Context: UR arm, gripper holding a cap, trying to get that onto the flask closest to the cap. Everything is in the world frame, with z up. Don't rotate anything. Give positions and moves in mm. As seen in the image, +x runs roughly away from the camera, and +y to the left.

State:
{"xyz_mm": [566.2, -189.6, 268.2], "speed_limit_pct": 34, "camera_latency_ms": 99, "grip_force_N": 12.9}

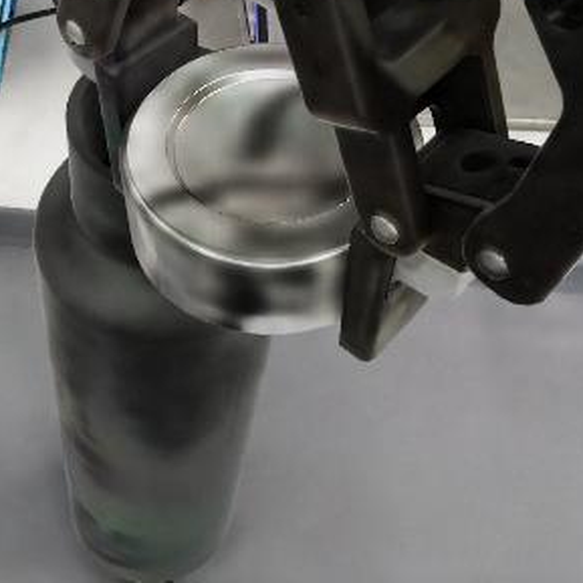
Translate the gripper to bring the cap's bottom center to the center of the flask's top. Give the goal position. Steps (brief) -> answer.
Now at [566.2, -189.6, 268.2]
Move by [36.6, 26.9, -14.5]
x: 566.2 + 36.6 = 602.8
y: -189.6 + 26.9 = -162.7
z: 268.2 - 14.5 = 253.7
Final answer: [602.8, -162.7, 253.7]
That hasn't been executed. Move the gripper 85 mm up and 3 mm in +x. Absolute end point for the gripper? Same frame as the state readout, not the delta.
[569.2, -189.6, 353.2]
